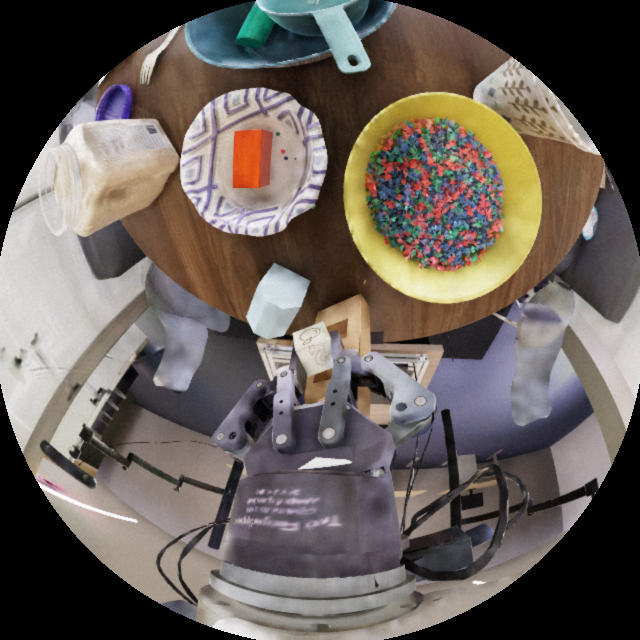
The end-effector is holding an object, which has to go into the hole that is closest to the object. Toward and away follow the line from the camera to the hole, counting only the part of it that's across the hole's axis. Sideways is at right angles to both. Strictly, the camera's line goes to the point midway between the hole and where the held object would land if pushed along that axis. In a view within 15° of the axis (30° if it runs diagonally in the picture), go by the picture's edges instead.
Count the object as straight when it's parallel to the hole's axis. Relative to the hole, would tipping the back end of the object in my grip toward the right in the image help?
No
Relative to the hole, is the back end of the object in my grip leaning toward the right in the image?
Yes
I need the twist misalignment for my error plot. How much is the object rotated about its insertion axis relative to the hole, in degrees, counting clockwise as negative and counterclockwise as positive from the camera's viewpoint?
23°
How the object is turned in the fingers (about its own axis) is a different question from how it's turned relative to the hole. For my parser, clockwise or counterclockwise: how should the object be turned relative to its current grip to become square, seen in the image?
clockwise
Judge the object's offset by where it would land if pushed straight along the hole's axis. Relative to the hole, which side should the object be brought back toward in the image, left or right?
Right
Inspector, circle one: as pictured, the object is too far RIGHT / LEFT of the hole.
Left
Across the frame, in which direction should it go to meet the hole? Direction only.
right
